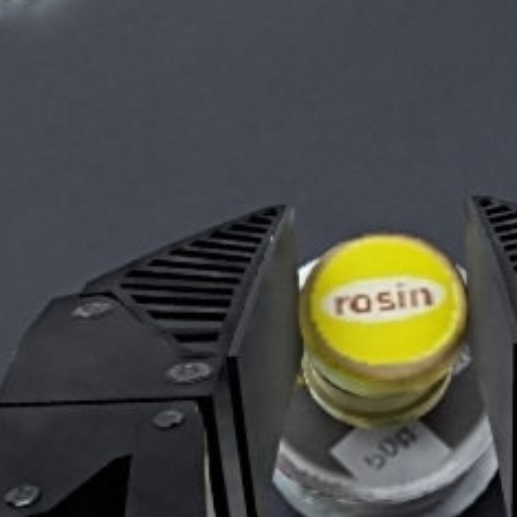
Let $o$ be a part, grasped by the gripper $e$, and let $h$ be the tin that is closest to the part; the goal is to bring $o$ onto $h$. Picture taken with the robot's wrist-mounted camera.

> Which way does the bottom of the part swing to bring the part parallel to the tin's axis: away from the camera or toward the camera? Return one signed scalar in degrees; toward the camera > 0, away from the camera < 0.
1
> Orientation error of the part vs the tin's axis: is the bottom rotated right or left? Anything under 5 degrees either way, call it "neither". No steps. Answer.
neither
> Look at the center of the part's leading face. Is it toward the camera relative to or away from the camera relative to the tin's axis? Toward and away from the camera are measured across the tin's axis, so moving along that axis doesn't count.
toward
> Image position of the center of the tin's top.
(374,333)
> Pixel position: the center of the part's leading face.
(385,322)
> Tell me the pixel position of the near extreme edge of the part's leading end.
(394,397)
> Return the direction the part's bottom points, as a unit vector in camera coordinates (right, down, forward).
[0.00, 0.44, 0.90]
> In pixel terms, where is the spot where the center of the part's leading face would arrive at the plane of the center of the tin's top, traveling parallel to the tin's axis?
(387,345)
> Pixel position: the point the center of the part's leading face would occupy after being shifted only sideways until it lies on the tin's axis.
(371,310)
